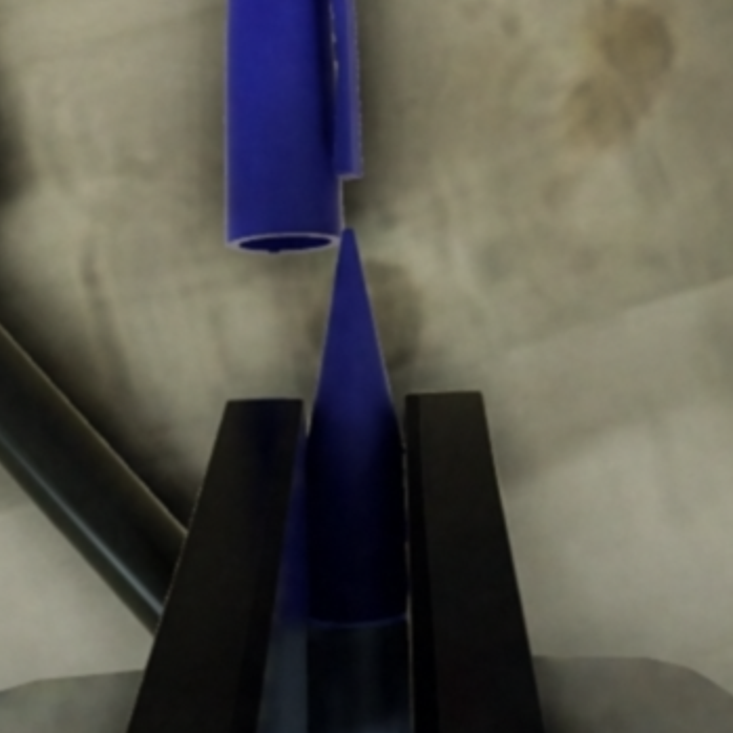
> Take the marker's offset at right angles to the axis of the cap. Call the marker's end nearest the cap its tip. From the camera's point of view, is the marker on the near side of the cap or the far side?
The near side.
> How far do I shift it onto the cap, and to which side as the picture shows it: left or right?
6.0 mm to the left
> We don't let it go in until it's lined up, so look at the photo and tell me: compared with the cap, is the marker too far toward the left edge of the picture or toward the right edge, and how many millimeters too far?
Toward the right edge, 6.0 mm
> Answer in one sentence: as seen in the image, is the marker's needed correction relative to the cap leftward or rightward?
Its needed correction is leftward.
